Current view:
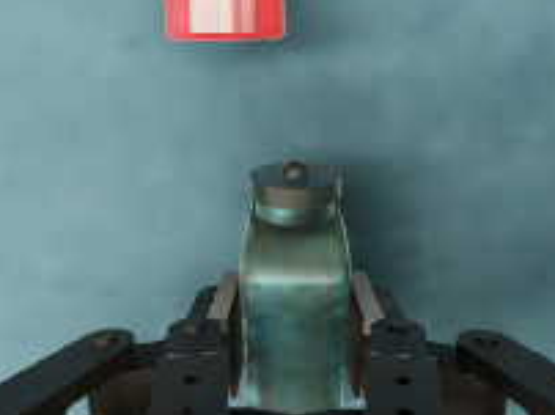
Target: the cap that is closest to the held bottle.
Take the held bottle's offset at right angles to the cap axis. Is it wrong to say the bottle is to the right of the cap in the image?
No
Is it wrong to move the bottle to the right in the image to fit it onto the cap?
Yes
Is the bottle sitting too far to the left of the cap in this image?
No
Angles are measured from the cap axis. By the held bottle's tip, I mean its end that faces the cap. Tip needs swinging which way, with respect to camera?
Away from the camera.
